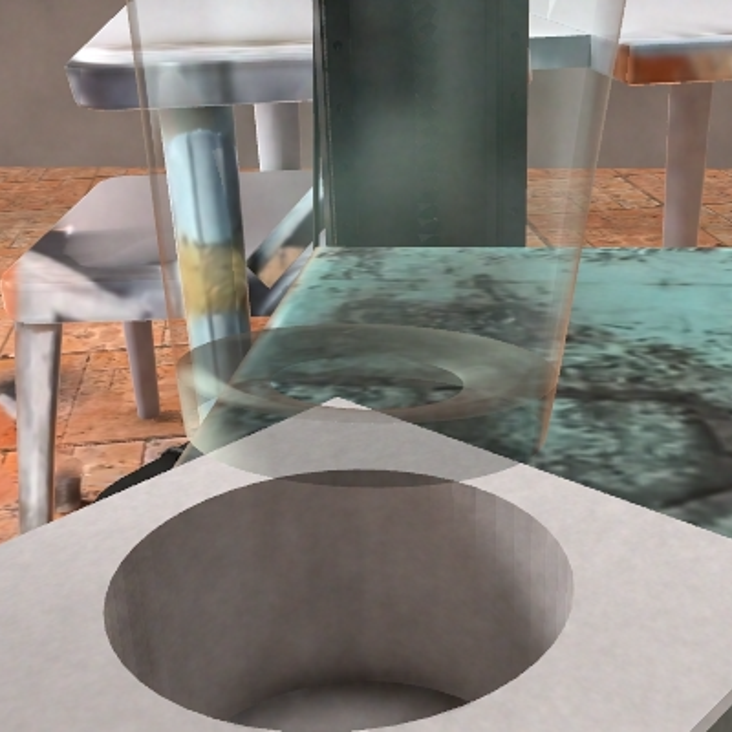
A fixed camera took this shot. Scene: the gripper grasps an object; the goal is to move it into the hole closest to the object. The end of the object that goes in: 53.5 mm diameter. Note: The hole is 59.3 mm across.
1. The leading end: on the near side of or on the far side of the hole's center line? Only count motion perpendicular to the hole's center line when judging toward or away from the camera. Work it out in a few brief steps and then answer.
Leading end at (366, 424), hole at (340, 575)
Gap along the axis ≈ 19.1 mm
Pushed straight in, it lands at (372, 555)
Its miss has a component of 18.5 px to the far side
Scale that way ≈ 4.12 px/mm
Offset = 18.5 / 4.12 = 4.5 mm
=> Far side
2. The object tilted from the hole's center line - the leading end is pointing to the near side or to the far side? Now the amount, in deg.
Near side, 7°
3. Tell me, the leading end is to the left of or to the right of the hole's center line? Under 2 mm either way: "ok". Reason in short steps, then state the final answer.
Leading end at (366, 424), hole at (340, 575)
Gap along the axis ≈ 19.1 mm
Pushed straight in, it lands at (372, 555)
Its miss has a component of 32.3 px right
Scale that way ≈ 7.67 px/mm
Offset = 32.3 / 7.67 = 4.2 mm
=> Right
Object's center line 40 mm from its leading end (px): (375, 98)
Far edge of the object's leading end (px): (360, 375)
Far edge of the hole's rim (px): (337, 469)
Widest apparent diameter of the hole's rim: 471 px
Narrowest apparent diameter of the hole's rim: 261 px
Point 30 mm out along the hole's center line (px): (328, 358)
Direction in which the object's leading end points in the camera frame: [-0.04, 0.96, 0.26]
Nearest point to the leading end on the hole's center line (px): (333, 441)
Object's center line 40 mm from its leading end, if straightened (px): (352, 102)
